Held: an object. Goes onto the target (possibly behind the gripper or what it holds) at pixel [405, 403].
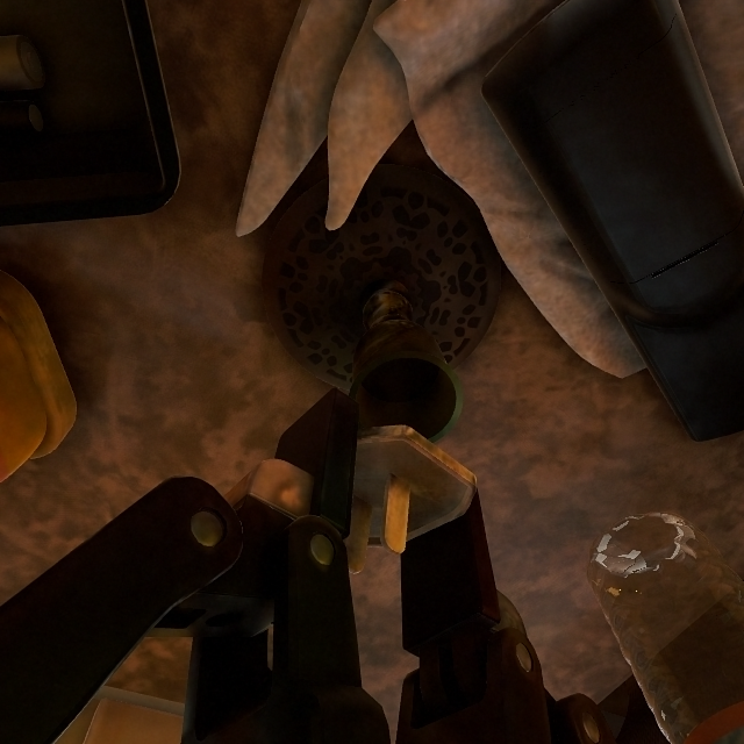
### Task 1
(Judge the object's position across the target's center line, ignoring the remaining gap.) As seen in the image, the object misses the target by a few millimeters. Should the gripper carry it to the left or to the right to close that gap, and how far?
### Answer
To the right, 9.1 mm

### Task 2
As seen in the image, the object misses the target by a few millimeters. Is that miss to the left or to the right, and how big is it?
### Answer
To the left, 9.1 mm

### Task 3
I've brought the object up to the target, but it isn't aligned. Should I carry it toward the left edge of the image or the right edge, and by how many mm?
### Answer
The right edge, 9.1 mm

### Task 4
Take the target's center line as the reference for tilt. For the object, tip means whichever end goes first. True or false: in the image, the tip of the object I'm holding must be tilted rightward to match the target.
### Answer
False

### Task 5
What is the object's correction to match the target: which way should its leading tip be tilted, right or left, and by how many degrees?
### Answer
Left, 11 degrees

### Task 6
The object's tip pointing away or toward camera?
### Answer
toward

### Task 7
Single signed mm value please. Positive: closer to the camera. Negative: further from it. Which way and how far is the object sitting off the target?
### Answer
-9.6

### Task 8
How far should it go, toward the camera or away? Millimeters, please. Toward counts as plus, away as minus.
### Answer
+9.6 mm

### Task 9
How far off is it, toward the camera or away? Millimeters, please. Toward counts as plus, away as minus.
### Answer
-9.6 mm
